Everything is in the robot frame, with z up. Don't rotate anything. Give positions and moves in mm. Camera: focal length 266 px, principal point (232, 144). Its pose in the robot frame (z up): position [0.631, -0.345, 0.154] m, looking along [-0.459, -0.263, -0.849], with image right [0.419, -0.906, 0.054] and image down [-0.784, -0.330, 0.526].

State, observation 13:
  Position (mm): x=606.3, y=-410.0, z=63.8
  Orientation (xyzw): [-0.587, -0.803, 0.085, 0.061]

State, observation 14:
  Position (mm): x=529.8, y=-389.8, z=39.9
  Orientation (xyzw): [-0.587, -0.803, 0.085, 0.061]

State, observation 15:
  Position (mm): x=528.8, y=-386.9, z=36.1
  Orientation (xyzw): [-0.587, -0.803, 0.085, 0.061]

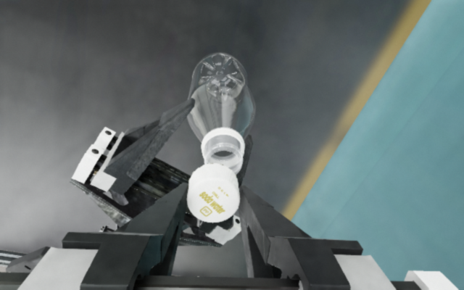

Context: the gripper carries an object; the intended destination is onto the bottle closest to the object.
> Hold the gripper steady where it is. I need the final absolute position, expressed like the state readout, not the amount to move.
x=528.8, y=-386.9, z=36.1

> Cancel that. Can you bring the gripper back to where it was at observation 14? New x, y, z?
x=529.8, y=-389.8, z=39.9

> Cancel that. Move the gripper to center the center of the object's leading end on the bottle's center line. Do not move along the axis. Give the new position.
x=534.6, y=-391.9, z=36.1
